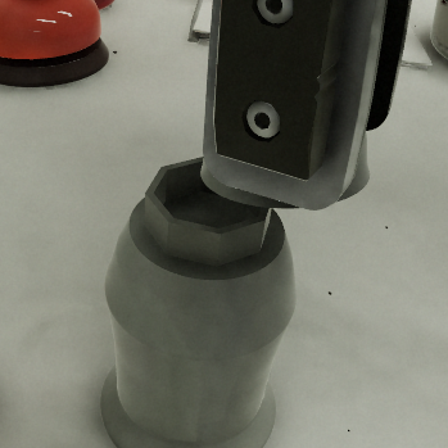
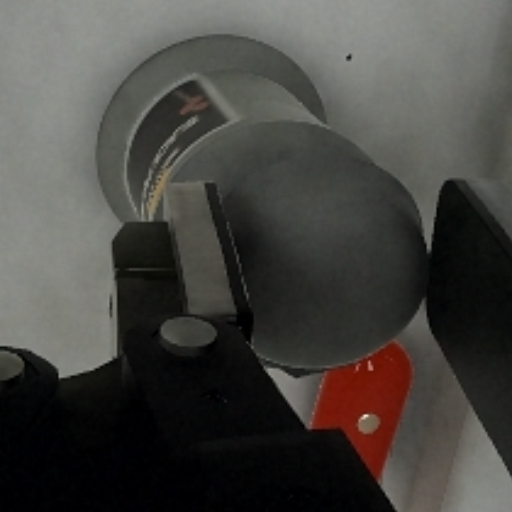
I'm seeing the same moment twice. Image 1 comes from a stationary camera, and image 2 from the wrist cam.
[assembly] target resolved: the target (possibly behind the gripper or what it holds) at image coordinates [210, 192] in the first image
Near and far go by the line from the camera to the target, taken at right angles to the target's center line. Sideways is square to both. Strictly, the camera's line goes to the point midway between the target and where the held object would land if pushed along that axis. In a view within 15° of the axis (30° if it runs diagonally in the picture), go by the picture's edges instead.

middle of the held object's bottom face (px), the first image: [285, 169]
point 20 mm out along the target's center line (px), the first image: [220, 94]
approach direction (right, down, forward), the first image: [-0.06, 0.82, 0.57]
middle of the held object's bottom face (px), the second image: [311, 250]
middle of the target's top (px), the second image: [316, 305]
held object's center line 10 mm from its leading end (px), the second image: [325, 294]
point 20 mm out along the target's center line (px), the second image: [362, 374]
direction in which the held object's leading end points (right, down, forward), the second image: [-0.02, -0.54, 0.84]
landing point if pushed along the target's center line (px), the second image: [296, 228]
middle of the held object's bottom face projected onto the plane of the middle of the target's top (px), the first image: [279, 202]

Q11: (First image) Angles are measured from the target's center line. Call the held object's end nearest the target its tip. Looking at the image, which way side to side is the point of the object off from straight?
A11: Right

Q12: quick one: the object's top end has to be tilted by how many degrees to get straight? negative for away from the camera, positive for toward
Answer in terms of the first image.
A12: +9°

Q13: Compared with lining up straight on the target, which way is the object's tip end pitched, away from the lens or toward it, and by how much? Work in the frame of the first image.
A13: Toward the lens, 9°

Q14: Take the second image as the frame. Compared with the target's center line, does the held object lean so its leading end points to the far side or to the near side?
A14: near side

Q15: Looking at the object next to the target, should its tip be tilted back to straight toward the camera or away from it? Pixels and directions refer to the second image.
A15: Its tip should be tilted back away from the camera.
